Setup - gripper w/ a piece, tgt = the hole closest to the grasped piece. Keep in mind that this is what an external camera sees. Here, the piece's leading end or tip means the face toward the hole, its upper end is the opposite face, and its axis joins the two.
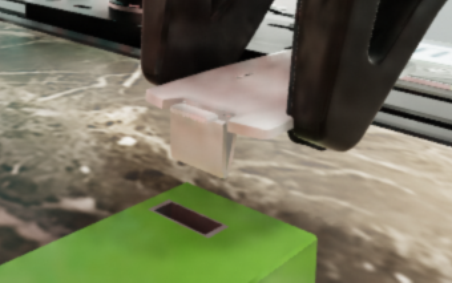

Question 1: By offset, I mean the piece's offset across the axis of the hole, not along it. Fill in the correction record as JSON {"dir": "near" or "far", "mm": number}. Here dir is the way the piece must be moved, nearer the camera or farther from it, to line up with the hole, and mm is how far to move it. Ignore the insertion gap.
{"dir": "far", "mm": 6}

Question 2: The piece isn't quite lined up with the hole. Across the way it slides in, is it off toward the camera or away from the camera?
toward

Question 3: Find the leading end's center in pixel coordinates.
[199, 167]

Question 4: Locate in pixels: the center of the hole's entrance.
[187, 217]

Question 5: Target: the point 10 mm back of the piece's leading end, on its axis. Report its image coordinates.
[202, 104]

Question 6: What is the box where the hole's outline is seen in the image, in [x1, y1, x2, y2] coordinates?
[153, 202, 222, 234]

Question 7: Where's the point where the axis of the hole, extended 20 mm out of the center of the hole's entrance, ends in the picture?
[191, 99]

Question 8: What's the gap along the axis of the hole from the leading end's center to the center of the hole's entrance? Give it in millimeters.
11 mm

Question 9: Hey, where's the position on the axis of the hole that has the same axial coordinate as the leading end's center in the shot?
[189, 152]

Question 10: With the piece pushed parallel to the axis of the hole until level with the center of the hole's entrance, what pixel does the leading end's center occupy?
[196, 236]

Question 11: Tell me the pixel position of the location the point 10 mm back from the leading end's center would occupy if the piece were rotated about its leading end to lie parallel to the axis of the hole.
[201, 104]

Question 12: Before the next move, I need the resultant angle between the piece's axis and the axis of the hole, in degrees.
1.5°
